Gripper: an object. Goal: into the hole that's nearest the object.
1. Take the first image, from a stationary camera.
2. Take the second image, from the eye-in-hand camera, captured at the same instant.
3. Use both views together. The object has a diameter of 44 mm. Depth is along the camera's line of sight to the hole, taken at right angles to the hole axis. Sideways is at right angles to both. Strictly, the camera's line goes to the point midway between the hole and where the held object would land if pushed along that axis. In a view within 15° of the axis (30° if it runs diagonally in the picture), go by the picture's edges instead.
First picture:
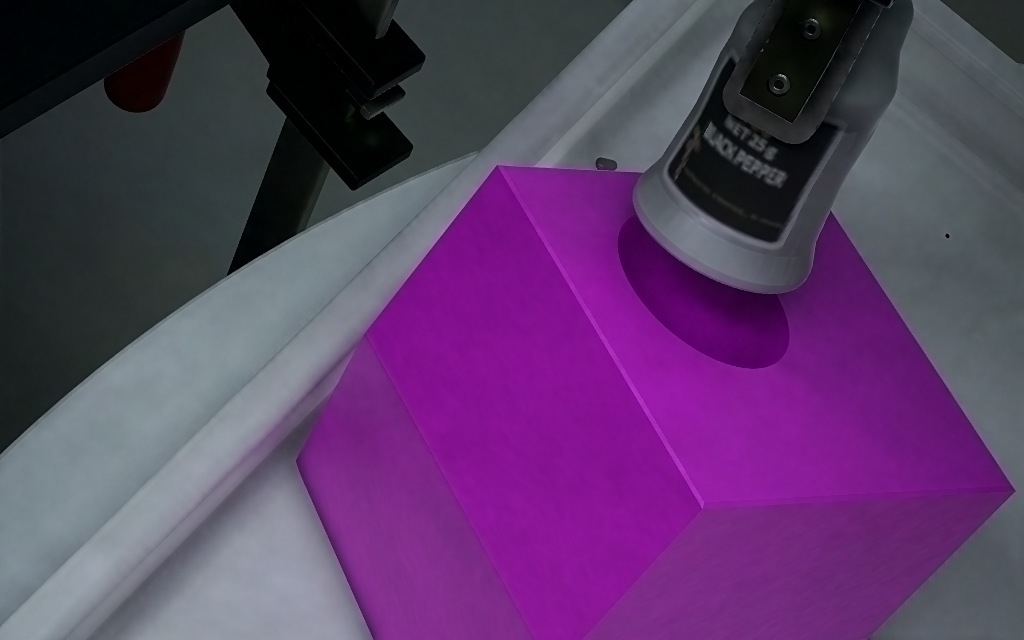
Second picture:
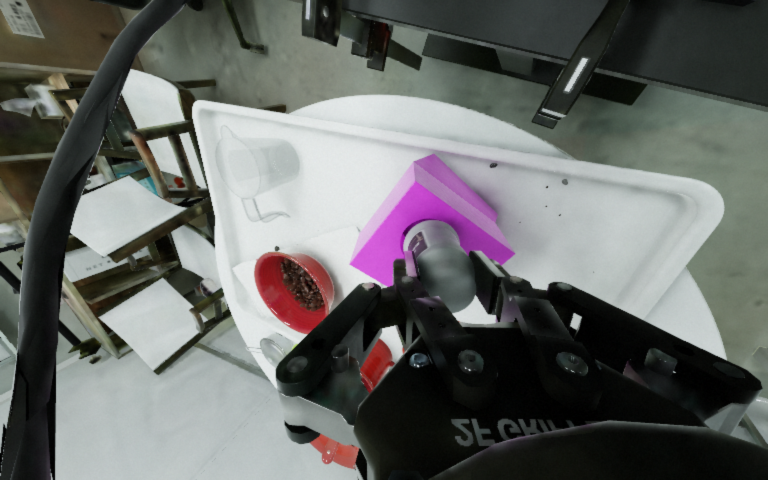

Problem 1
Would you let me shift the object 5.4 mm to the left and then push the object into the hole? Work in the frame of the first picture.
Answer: No. That move goes the wrong way. Tilt the object's tail end 11° to the right and 3° toward the viewer, pivoting on its leading end. Move the object 5.4 mm to the right. Then guide it straight in.
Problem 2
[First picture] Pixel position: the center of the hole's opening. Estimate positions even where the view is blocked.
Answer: [704, 288]
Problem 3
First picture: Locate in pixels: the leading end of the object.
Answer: [719, 235]
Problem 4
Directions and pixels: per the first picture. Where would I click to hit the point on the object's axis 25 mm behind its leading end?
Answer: [767, 146]
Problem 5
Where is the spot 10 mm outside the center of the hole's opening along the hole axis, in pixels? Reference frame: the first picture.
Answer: [729, 259]
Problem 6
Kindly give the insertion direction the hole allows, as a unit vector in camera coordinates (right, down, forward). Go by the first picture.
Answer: [-0.53, 0.65, 0.55]
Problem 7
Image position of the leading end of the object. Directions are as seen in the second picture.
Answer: [431, 246]
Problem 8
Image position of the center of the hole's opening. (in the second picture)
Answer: [427, 243]
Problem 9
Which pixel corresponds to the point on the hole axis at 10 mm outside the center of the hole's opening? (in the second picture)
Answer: [428, 250]
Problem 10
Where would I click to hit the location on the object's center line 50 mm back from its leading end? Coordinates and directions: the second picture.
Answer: [443, 276]
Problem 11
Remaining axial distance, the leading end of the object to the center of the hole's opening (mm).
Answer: 12.7 mm
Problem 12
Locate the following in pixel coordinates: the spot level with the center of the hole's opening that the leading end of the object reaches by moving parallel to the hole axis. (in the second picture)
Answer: [429, 238]
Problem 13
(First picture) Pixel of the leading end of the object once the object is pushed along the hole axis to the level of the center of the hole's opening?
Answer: [687, 271]
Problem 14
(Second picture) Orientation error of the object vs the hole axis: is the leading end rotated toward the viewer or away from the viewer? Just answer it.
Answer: away
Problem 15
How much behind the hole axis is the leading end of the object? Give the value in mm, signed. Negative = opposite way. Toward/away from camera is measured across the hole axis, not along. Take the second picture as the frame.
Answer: -5.0
